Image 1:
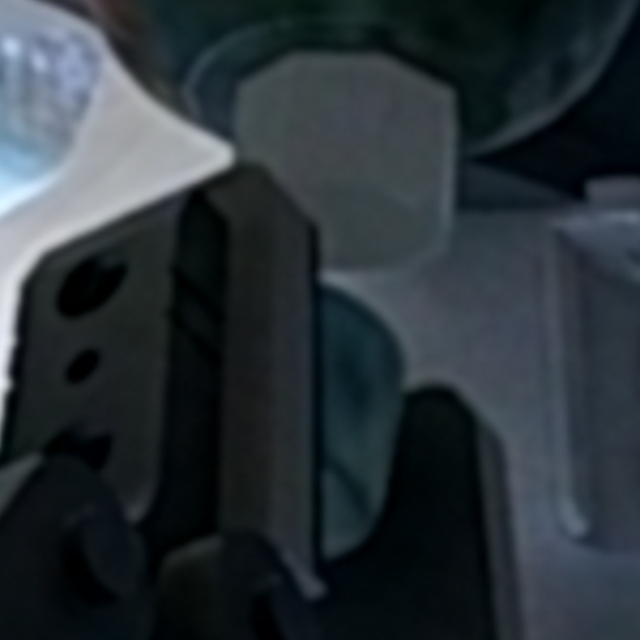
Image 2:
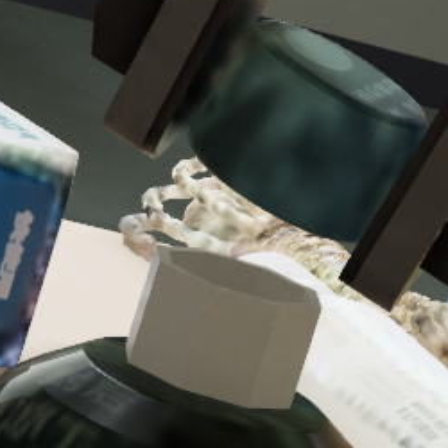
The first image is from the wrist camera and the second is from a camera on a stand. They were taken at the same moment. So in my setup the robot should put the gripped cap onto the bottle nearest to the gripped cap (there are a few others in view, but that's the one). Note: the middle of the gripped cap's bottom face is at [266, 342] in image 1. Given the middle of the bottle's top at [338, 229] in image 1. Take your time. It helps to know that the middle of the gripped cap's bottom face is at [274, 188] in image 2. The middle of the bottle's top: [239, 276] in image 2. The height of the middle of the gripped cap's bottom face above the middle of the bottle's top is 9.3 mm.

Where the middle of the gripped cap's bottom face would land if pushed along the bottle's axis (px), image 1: [276, 243]
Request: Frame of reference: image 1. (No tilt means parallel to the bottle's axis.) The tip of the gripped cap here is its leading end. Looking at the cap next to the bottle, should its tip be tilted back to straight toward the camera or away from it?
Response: Its tip should be tilted back toward the camera.
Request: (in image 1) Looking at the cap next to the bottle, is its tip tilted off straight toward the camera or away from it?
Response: Its tip is tilted off away from the camera.
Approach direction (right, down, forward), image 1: [0.07, -0.88, 0.47]
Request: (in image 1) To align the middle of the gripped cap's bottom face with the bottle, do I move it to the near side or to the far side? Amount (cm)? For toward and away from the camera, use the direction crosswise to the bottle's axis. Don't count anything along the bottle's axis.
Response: 0.40 cm to the near side
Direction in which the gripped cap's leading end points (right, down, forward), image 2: [-0.49, 0.84, 0.22]
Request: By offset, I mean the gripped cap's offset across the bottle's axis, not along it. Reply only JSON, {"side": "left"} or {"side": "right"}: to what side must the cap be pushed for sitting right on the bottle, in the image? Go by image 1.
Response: {"side": "right"}
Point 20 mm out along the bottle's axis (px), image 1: [318, 453]
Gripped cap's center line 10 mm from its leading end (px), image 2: [319, 112]
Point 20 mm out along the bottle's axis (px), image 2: [294, 104]
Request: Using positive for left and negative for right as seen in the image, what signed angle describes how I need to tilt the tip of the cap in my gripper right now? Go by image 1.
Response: 6°
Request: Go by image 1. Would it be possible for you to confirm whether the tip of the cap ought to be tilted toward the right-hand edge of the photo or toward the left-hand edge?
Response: It ought to be tilted toward the left-hand edge.
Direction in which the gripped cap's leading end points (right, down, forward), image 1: [0.15, -0.76, 0.64]
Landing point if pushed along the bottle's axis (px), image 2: [249, 267]
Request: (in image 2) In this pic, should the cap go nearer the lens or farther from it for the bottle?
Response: Nearer
